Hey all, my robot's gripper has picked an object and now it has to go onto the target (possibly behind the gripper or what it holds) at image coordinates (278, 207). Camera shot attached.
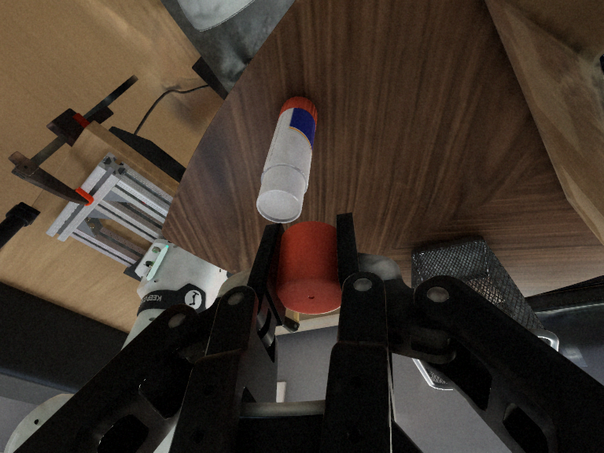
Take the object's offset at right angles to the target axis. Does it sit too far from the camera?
No.
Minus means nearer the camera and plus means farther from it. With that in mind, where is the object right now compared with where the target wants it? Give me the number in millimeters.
-9.8 mm
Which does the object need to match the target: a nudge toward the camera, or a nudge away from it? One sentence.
It needs a nudge away from the camera.
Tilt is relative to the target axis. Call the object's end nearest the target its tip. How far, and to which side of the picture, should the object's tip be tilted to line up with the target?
3° to the right
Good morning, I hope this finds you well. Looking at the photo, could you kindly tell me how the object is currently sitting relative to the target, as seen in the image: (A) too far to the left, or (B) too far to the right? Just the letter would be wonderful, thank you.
B
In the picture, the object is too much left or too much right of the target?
Too much right
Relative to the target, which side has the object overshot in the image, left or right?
Right
